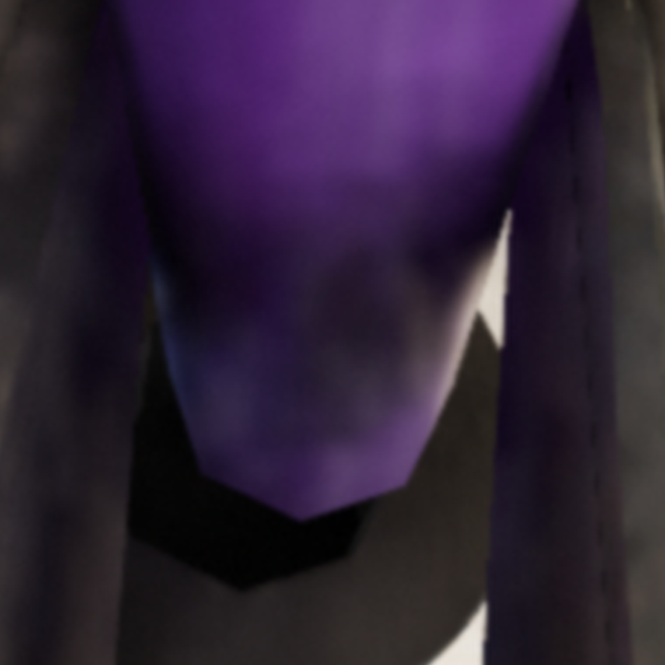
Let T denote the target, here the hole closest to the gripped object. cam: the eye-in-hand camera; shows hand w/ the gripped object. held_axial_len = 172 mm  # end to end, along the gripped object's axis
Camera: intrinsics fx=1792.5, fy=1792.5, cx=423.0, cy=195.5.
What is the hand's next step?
Tilt the gripped object's back end 5° right and 4° farther from the camera, pivoting on its leading end. Move the gripped object 2.0 mm left and 2.6 mm closer to the camera. Then guide it straight in.

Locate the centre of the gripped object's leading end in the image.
(310, 382)

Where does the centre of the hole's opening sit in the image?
(252, 436)

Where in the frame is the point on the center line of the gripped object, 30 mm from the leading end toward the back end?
(325, 159)

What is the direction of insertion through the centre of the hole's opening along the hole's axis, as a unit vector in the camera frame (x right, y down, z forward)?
[-0.18, 0.41, 0.89]

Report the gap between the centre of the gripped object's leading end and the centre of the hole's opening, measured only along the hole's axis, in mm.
4.3 mm

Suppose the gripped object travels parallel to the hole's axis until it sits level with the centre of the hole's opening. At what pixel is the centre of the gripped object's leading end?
(300, 407)

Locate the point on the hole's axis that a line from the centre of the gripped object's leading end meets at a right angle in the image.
(260, 413)

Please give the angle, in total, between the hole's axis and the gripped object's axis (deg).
6°
